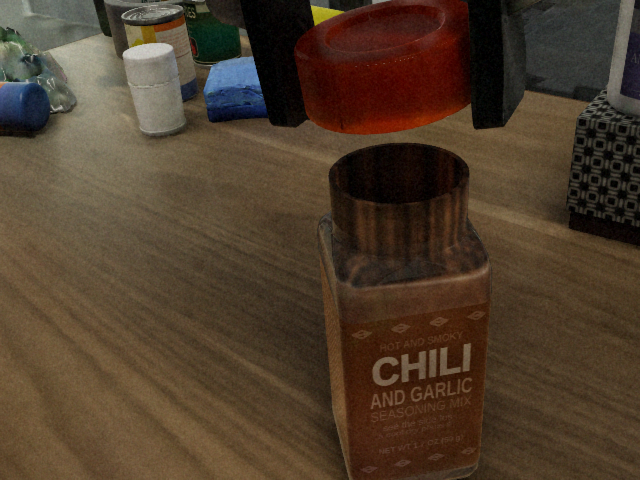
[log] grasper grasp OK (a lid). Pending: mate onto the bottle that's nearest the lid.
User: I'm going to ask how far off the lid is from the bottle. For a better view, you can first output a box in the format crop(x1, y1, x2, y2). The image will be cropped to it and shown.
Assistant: crop(300, 30, 580, 310)
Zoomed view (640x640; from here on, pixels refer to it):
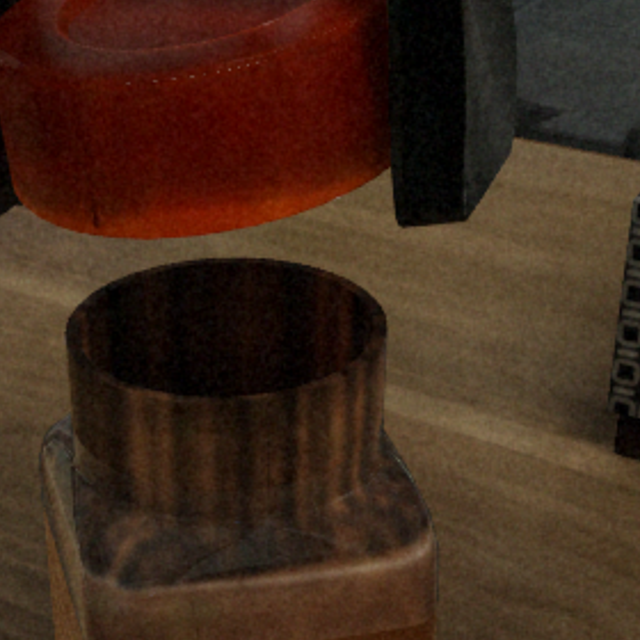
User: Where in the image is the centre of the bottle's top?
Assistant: (224, 324)
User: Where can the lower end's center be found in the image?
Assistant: (214, 141)
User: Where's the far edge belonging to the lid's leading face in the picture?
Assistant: (212, 66)
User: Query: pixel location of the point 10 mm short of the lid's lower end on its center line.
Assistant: (200, 53)
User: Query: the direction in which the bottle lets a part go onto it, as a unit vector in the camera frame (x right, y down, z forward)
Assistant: [0.08, 0.84, 0.53]
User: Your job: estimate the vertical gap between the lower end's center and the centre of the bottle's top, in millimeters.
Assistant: 22.8
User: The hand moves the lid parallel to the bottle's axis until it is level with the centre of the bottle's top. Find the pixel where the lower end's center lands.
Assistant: (218, 330)
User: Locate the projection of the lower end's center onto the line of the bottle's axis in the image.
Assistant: (220, 136)
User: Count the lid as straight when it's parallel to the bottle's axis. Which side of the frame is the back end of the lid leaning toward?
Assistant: Left
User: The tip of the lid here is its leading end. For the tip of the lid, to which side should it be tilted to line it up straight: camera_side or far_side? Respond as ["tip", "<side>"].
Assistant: ["tip", "camera_side"]
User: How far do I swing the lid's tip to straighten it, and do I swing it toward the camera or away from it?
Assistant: 3°, toward the camera
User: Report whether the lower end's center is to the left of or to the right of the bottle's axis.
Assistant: left
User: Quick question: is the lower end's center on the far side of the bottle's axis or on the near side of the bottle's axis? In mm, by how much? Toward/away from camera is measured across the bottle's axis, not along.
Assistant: 1.6 mm to the near side
